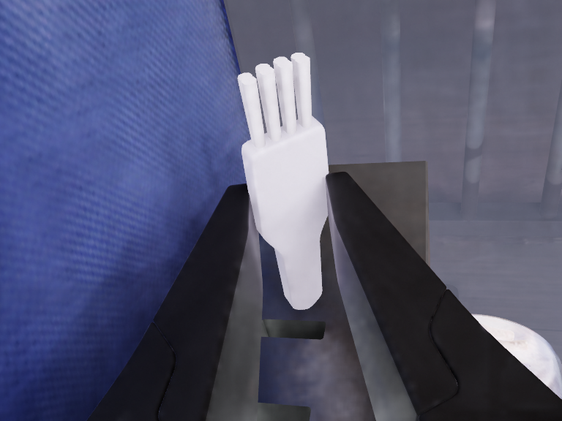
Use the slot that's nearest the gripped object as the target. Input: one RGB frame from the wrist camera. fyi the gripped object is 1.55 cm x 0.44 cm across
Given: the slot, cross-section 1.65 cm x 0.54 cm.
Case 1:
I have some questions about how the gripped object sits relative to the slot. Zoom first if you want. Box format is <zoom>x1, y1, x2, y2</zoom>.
<zoom>140, 80, 450, 390</zoom>
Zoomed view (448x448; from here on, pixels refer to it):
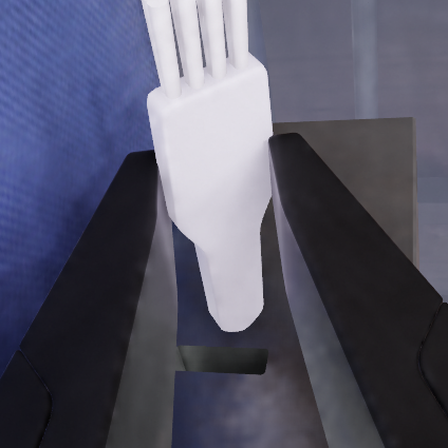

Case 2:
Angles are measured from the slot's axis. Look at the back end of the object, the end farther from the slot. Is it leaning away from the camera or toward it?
Toward it

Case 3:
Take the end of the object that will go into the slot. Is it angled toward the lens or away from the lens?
Away from the lens

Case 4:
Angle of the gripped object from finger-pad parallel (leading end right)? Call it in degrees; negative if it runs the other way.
0

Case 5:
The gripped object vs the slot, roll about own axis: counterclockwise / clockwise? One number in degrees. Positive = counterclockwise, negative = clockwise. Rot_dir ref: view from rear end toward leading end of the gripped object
40

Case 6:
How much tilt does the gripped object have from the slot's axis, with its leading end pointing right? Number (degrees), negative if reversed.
-4

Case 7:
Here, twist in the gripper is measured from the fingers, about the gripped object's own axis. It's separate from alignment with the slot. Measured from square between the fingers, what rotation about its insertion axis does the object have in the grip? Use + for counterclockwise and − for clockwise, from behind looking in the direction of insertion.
26°
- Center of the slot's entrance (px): (219, 359)
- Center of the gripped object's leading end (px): (238, 321)
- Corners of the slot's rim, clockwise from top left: (176, 345), (269, 348), (264, 375), (169, 370)
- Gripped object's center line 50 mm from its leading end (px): (205, 74)
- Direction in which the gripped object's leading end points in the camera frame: [0.11, 0.70, 0.71]
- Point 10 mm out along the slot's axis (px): (208, 320)

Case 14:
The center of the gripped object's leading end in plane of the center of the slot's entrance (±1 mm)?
No
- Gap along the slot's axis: 8.9 mm
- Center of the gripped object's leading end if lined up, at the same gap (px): (209, 325)
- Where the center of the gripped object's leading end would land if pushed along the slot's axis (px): (246, 356)
